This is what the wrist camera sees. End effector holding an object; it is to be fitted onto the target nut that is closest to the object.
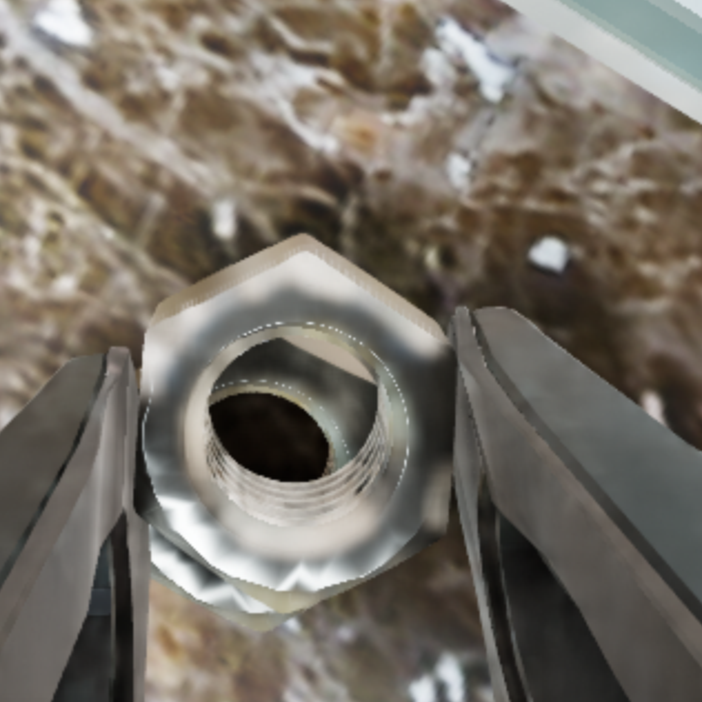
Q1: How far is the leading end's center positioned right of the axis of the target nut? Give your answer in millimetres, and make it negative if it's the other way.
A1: 3.3
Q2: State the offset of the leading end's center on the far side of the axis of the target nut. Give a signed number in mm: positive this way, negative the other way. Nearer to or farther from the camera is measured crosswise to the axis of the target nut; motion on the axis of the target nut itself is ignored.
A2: -8.3
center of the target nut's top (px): (253, 478)
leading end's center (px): (292, 392)
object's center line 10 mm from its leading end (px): (294, 427)
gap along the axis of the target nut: 3.5 mm
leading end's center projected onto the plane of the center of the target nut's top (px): (291, 382)
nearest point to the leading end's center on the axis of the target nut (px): (253, 492)
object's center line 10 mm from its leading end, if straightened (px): (294, 427)
